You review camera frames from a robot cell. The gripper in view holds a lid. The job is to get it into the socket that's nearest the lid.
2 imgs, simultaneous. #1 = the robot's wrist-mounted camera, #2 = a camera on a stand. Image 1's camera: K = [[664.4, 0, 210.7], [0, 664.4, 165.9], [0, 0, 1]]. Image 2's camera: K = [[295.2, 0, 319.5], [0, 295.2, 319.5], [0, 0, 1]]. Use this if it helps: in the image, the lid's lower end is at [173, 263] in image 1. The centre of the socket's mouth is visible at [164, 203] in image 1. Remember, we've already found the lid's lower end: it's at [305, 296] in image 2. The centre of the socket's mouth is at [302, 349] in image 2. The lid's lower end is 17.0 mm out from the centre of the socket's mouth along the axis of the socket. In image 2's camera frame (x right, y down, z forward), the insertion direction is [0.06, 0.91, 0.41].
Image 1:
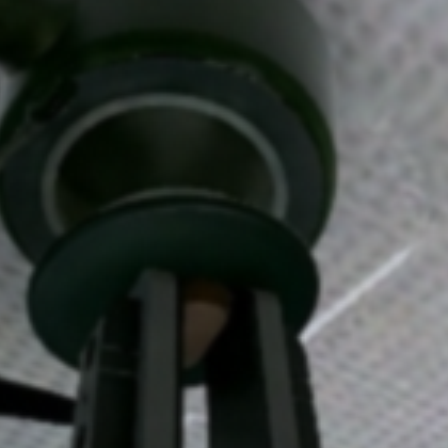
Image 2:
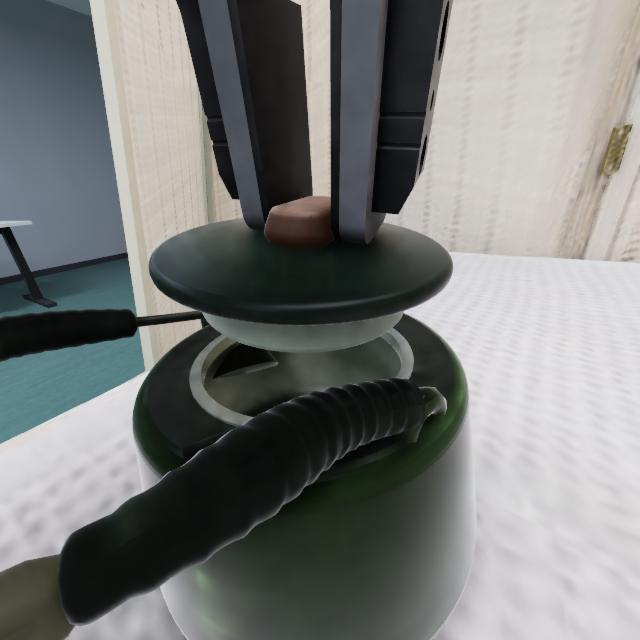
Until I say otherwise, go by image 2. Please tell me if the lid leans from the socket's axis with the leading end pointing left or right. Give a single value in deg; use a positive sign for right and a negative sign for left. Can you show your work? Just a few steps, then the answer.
Leading end at [305, 296]
20 mm back along its center line: [304, 209]
If it were straight, that would be at [297, 208]
The difference has a component of 6.6 px right
At about 4.73 px/mm, that's 6.6 / 4.73 = 1.4 mm
Its tail end leans asin(1.4 / 20) = 4° that way, so its leading end points left
Answer: -4

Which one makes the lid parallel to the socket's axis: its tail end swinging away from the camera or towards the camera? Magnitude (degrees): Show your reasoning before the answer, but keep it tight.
If it were straight, the lid would be seen about 70° from end-on
It's seen about 64° from end-on
Its tail end leans 70 - 64 = 6° towards the camera, so its leading end points away from the camera
Answer: Away, 6 deg

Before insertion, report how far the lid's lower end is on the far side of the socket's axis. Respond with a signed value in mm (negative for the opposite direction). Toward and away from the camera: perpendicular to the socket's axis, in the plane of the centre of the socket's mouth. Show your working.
Image 2: leading end at [305, 296], socket at [302, 349]
Image 1: leading end at [173, 263], socket at [164, 203]
Let g be the gap along the axis, d the offset away from image 2's camera, and s the offset to the right in image 2
s ≈ 2.0 mm
In image 2 it looks 12.7 mm out along the axis: 0.87 g + 0.5 d - 0.01 s = 12.7
In image 1 it looks 13.3 mm out along the axis: 0.6 g - 0.79 d - 0.14 s = 13.3
Solving: g = 17.1 mm, d = -4.2 mm
Answer: -4.2
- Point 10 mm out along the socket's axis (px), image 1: [163, 229]
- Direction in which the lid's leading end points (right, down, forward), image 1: [-0.10, -0.64, 0.76]
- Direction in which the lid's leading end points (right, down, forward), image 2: [-0.02, 0.86, 0.51]
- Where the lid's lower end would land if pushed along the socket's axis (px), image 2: [310, 356]
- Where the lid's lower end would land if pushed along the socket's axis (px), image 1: [175, 216]

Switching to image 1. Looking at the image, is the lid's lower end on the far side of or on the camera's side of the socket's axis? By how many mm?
Far side, 3.9 mm

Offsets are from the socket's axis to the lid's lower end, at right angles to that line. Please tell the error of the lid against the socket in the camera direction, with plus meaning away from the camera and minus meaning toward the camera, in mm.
+3.9 mm
